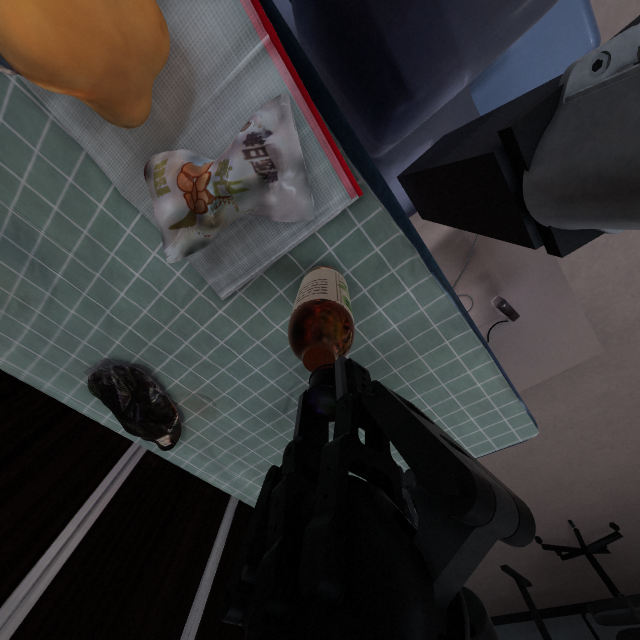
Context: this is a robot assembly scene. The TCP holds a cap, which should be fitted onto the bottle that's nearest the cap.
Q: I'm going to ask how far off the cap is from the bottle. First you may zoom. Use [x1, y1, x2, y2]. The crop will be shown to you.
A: [260, 330, 360, 430]
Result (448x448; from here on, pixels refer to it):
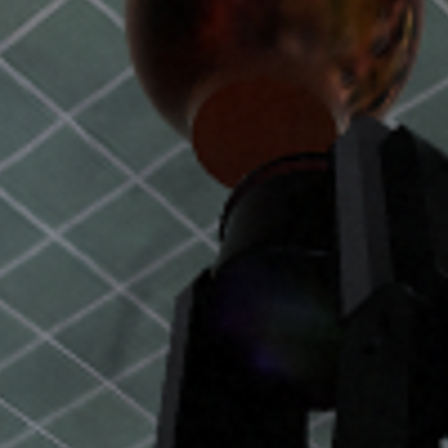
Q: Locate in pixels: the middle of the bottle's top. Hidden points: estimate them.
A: [265, 139]
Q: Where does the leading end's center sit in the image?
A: [324, 241]
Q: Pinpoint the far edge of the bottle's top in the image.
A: [264, 197]
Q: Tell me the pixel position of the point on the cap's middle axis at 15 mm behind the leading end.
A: [310, 305]
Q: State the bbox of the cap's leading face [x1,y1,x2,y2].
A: [221, 150, 430, 325]
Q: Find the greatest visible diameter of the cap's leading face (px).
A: 213
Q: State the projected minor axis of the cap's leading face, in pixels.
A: 170
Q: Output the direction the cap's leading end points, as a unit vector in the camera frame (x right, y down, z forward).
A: [0.18, -0.38, 0.91]
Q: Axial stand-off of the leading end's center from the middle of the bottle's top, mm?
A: 23 mm
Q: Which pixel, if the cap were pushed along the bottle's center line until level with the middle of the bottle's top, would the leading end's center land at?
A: [323, 150]
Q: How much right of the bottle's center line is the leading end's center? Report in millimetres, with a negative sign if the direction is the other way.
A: 10
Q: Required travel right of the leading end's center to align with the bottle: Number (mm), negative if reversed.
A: -10
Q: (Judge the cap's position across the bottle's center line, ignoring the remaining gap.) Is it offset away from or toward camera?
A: Away
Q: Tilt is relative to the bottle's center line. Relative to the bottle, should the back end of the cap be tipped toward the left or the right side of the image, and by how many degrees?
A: Toward the right side, 8 degrees
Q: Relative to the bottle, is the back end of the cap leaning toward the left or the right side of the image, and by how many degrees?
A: Toward the left side, 8 degrees
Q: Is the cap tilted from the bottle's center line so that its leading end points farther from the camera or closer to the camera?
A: farther
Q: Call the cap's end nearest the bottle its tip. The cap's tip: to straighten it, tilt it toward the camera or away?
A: Toward, by 6°.
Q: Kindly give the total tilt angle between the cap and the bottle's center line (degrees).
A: 10
